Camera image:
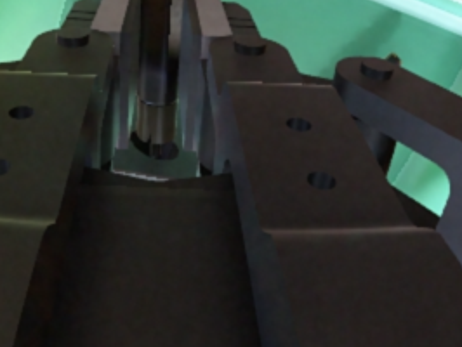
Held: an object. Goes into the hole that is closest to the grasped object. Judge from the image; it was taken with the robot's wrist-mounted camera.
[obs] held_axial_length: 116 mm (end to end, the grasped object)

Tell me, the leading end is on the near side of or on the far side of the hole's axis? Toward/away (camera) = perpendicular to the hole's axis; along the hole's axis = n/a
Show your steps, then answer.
Leading end at (155, 157), hole at (154, 144)
Gap along the axis ≈ 0.8 mm
Pushed straight in, it lands at (154, 159)
Its miss has a component of 14.3 px to the near side
Scale that way ≈ 2.09 px/mm
Offset = 14.3 / 2.09 = 6.8 mm
Answer: Near side
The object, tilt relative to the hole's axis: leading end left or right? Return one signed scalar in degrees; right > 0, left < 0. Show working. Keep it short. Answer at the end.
Leading end at (155, 157)
30 mm back along its center line: (160, 49)
If it were straight, that would be at (195, 53)
The difference has a component of 34.5 px left
At about 4.46 px/mm, that's 34.5 / 4.46 = 7.7 mm
Its back end leans asin(7.7 / 30) = 15° that way, so its leading end points right
Answer: 15
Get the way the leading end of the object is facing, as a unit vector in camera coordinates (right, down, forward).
[-0.05, 0.88, 0.47]
